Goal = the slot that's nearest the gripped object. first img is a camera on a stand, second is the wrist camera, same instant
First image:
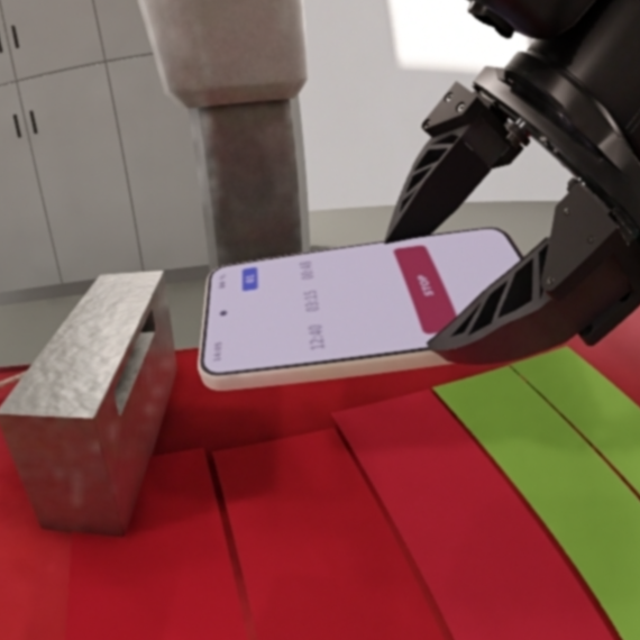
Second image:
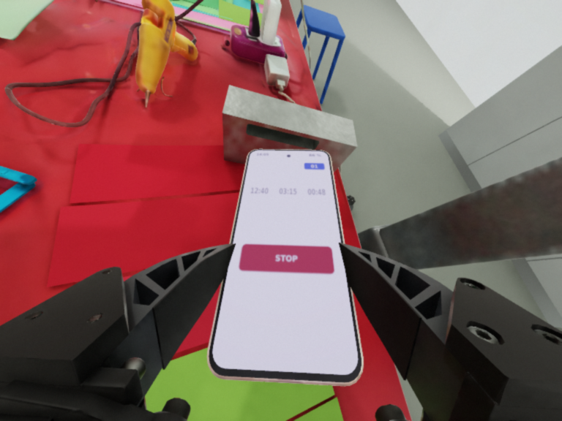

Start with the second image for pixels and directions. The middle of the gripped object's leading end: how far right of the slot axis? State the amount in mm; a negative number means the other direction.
+6.1
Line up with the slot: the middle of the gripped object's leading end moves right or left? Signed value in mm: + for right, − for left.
-6.1
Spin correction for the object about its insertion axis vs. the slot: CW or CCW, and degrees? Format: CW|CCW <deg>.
CW 16
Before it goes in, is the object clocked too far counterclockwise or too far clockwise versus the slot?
counterclockwise
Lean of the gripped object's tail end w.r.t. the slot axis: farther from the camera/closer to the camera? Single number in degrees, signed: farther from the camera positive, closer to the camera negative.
-8
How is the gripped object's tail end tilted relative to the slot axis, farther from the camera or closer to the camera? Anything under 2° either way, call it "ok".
Closer
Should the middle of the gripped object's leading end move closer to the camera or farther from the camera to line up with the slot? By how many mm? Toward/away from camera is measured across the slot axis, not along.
15.1 mm farther
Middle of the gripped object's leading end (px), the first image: [204, 324]
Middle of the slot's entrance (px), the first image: [137, 356]
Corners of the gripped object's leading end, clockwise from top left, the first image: [206, 273], [210, 287], [200, 385], [195, 371]
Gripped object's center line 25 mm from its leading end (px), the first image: [254, 317]
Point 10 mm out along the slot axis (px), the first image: [156, 355]
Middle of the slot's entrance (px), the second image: [283, 137]
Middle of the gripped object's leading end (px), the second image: [288, 152]
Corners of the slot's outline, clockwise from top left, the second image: [247, 123], [320, 141], [314, 150], [245, 134]
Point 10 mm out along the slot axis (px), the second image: [283, 144]
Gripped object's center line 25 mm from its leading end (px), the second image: [288, 171]
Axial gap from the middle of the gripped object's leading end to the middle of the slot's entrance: 35.6 mm
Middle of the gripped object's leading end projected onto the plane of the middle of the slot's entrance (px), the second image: [289, 126]
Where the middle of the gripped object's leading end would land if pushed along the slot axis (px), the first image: [133, 326]
